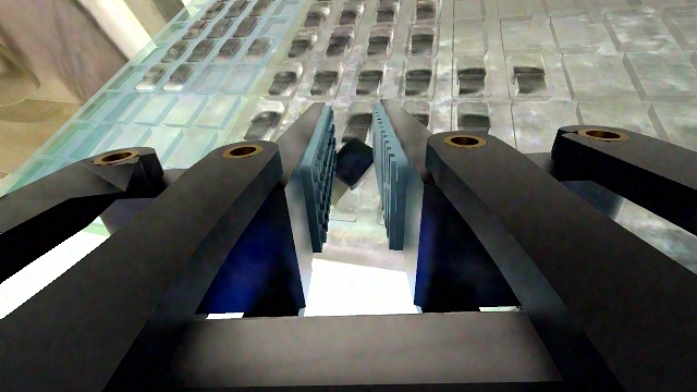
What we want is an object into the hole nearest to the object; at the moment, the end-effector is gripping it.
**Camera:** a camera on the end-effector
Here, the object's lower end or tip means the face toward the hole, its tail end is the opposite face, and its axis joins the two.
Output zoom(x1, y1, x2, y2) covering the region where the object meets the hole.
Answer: zoom(290, 100, 430, 240)
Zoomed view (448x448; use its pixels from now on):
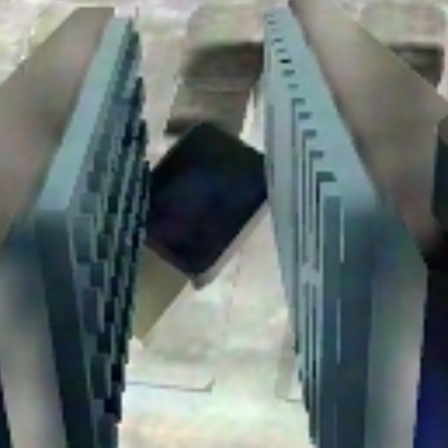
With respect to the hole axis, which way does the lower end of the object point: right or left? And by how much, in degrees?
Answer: left, 2°
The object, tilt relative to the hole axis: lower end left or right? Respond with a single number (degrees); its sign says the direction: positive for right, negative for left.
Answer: -2
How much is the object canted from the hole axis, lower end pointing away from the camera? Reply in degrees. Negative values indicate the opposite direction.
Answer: 15
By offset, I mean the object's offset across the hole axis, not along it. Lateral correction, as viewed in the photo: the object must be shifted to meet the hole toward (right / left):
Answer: Left
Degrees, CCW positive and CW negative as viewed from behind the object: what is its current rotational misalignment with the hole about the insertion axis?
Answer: -28°
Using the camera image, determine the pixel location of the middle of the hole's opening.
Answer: (167, 271)
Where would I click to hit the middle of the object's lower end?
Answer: (178, 243)
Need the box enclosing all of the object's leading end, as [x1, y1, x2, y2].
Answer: [81, 144, 276, 352]
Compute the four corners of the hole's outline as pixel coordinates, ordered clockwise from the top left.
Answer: (129, 172), (257, 178), (213, 389), (68, 373)
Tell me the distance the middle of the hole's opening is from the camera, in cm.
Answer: 12.4 cm
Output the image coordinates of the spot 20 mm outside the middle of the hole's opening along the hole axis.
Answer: (137, 175)
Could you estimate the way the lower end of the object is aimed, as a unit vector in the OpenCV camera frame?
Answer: [0.06, 0.32, 0.95]
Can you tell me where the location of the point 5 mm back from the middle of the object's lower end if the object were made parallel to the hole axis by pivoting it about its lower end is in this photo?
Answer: (172, 220)
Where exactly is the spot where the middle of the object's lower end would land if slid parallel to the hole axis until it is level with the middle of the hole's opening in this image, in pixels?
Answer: (186, 269)
